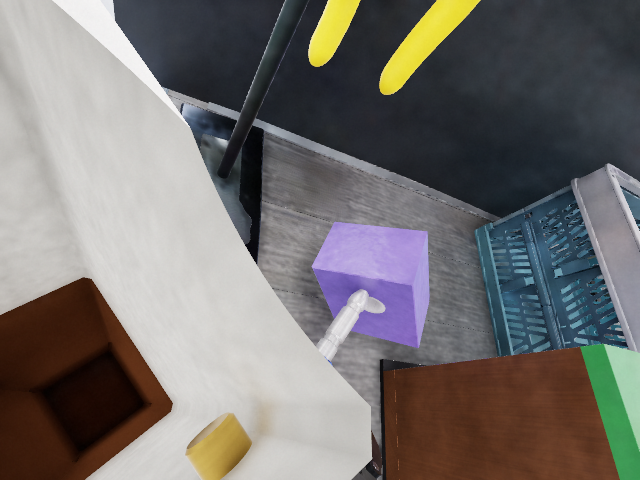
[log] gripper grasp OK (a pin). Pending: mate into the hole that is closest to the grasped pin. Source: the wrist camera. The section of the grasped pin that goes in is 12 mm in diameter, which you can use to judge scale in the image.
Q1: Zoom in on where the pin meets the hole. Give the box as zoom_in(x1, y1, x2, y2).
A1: zoom_in(270, 230, 410, 370)
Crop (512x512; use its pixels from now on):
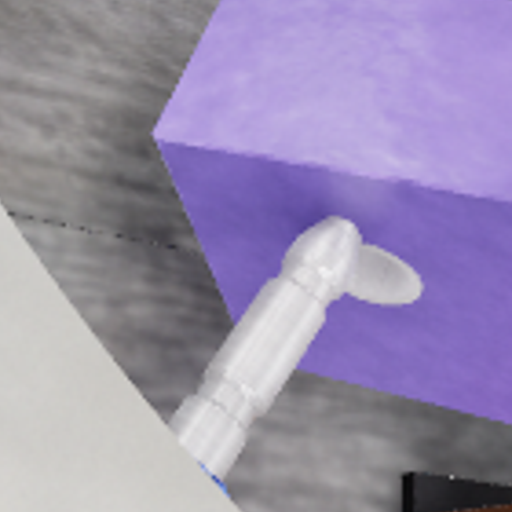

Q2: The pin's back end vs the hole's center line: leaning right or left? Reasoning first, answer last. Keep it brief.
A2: Leading end at (344, 228)
50 mm back along its center line: (194, 451)
If it were straight, that would be at (250, 485)
The difference has a component of 63.4 px left
At about 6.31 px/mm, that's 63.4 / 6.31 = 10.0 mm
Its back end leans asin(10.0 / 50) = 12° that way, so its leading end points right
Answer: left

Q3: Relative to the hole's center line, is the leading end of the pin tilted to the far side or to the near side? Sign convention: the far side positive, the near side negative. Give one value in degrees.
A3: 1

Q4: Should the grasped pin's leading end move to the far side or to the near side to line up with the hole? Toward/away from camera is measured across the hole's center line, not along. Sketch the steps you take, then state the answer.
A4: Leading end at (344, 228), hole at (366, 273)
Gap along the axis ≈ 2.3 mm
Pushed straight in, it lands at (347, 218)
Its miss has a component of 44.3 px to the near side
Scale that way ≈ 2.59 px/mm
Offset = 44.3 / 2.59 = 17.1 mm
Answer: far side

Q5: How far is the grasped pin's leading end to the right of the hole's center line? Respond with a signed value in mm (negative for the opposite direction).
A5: -6.8

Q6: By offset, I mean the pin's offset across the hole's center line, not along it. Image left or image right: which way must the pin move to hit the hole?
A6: Image right

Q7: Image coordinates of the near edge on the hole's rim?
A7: (374, 252)

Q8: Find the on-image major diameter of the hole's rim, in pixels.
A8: 92 px

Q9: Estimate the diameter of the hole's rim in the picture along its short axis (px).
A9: 43 px

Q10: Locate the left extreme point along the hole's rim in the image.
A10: (323, 256)

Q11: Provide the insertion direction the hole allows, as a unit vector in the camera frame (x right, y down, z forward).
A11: [0.38, -0.73, 0.57]

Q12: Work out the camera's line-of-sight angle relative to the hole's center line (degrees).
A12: 62°

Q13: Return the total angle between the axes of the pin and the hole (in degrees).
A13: 12°
